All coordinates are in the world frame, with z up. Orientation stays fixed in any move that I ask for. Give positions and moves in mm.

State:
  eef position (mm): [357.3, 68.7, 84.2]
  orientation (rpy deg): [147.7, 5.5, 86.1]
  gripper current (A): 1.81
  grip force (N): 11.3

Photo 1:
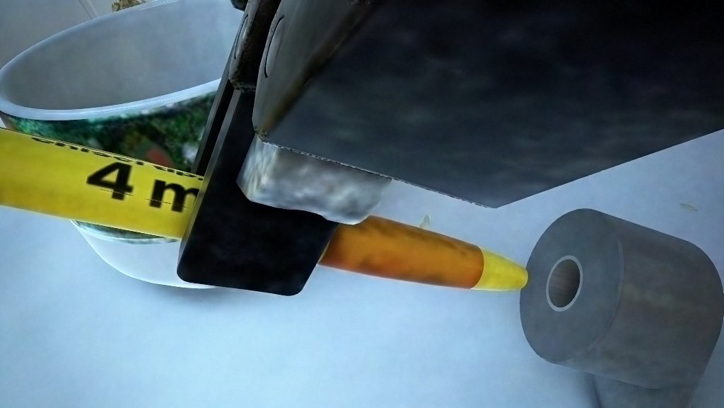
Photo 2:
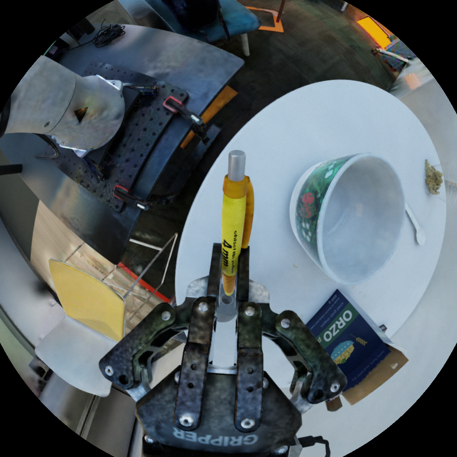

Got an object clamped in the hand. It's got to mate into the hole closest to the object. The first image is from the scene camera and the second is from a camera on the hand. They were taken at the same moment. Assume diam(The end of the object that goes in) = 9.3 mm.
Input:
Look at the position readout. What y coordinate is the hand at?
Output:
68.7
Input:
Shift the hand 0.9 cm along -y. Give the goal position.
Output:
[357.3, 59.7, 84.2]
